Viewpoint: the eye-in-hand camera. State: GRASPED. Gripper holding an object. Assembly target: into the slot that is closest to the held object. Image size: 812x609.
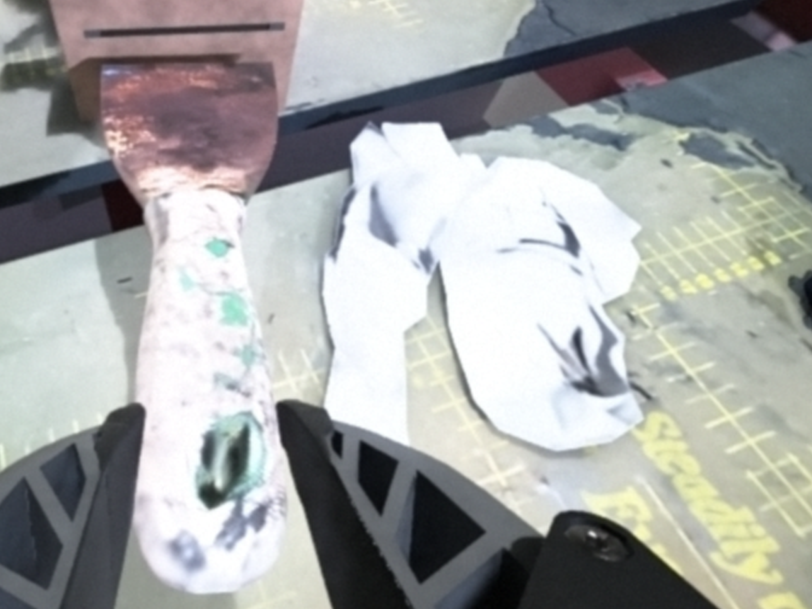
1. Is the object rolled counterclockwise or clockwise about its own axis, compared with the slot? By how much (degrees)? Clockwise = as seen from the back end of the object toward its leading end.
clockwise, 1°
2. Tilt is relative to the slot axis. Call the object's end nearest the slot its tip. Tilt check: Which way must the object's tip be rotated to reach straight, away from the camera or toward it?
The tip must be rotated 12° toward the camera.
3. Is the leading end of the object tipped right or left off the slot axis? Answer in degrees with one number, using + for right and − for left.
0
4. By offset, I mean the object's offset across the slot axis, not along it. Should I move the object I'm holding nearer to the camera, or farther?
I should move it nearer.
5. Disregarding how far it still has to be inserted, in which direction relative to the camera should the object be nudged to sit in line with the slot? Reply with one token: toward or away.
toward
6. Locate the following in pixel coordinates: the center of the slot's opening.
(184, 30)
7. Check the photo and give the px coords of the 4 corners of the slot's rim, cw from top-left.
(98, 30), (270, 23), (269, 30), (100, 37)
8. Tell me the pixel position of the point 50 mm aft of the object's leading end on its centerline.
(190, 121)
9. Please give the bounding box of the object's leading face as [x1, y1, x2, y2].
[102, 61, 272, 66]
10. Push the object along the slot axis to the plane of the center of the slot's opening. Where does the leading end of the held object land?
(185, 36)
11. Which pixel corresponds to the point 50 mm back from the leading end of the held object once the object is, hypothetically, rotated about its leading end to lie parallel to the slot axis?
(193, 141)
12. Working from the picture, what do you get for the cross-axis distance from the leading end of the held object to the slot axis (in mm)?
3 mm
